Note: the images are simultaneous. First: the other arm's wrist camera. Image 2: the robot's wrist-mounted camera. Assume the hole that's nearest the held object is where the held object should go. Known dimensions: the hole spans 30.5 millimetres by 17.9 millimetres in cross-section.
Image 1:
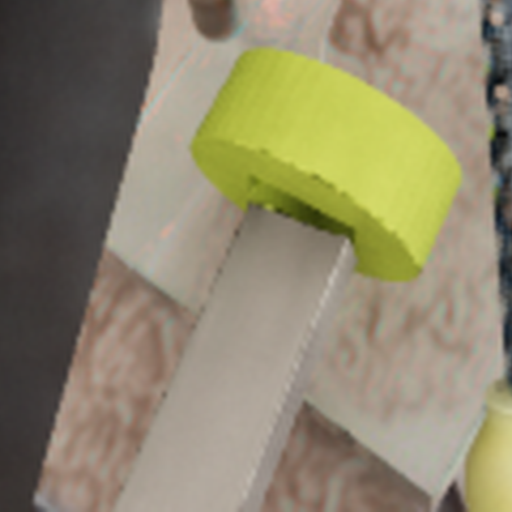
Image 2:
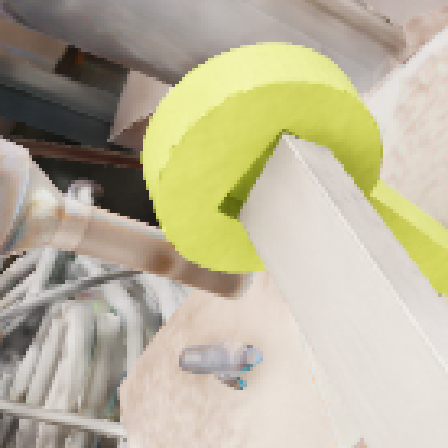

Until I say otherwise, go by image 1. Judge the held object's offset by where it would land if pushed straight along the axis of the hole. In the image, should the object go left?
Yes
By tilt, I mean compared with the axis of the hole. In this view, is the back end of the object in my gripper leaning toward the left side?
No
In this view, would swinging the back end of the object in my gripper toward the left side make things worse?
No
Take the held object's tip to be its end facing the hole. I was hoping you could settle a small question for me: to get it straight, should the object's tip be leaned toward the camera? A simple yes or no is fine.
Yes
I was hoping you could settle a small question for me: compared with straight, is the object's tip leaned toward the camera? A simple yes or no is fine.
No
